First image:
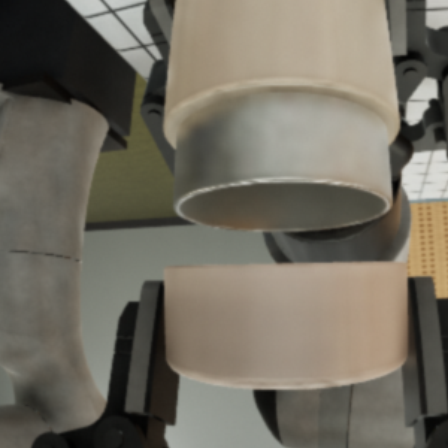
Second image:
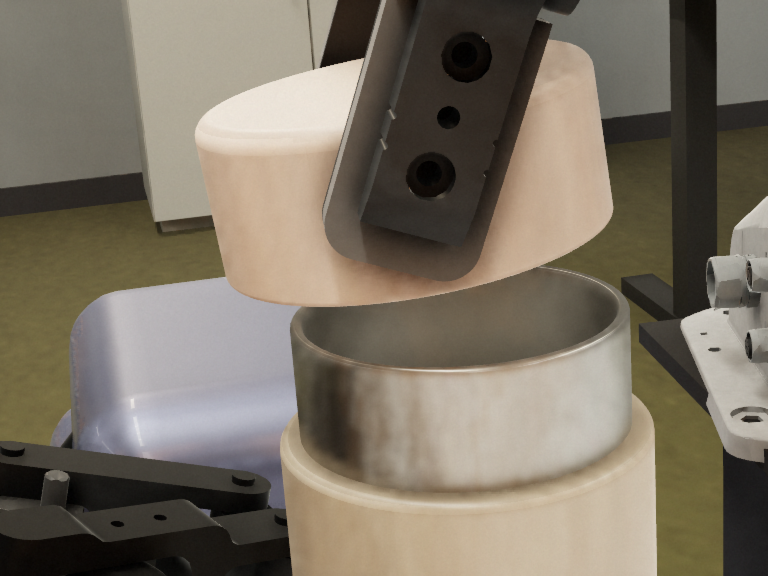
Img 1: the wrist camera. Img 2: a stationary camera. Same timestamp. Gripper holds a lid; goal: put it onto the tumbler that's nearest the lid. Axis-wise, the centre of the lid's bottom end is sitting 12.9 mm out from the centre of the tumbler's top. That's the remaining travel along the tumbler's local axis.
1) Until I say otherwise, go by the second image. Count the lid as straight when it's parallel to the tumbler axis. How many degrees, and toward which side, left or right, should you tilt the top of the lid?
6 degrees, right
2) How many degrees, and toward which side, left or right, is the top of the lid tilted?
6 degrees, left
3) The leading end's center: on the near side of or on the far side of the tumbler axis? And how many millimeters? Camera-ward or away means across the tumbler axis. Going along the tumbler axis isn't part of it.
0.6 mm to the near side
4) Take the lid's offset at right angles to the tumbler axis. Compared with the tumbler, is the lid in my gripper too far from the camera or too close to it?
It's too close to the camera.
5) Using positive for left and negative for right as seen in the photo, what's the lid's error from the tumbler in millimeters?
+5.9 mm
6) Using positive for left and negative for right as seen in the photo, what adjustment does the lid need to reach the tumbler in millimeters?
-5.9 mm
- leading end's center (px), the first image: (285, 264)
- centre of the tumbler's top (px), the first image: (283, 212)
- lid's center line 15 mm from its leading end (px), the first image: (286, 321)
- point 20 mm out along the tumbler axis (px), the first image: (284, 290)
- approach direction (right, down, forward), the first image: [-0.02, -0.98, 0.20]
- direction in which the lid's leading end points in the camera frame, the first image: [-0.02, -1.00, 0.09]
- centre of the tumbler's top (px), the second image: (458, 309)
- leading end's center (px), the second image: (418, 238)
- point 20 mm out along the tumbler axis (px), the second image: (451, 192)
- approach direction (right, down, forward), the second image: [0.07, 0.95, 0.30]
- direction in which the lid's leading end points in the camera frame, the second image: [0.18, 0.94, 0.30]
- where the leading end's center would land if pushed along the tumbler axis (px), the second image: (423, 312)
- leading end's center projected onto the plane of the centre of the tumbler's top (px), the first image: (284, 217)
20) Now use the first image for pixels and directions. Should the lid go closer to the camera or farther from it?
Closer
